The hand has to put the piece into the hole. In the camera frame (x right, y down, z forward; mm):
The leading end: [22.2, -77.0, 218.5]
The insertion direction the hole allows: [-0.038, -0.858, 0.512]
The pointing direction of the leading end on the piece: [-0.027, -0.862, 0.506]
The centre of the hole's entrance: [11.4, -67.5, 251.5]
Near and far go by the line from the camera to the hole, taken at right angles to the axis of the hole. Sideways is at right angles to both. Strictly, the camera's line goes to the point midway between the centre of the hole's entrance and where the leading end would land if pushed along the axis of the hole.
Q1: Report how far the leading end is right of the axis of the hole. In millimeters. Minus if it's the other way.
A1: 15
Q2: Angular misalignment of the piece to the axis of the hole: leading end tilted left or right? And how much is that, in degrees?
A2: Right, 1°
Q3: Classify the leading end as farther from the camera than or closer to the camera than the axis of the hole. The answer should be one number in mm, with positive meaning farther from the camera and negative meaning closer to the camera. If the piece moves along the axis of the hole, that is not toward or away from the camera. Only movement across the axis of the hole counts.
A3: -31
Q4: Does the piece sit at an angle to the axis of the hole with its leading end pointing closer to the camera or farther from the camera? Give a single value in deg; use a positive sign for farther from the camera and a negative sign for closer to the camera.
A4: 0
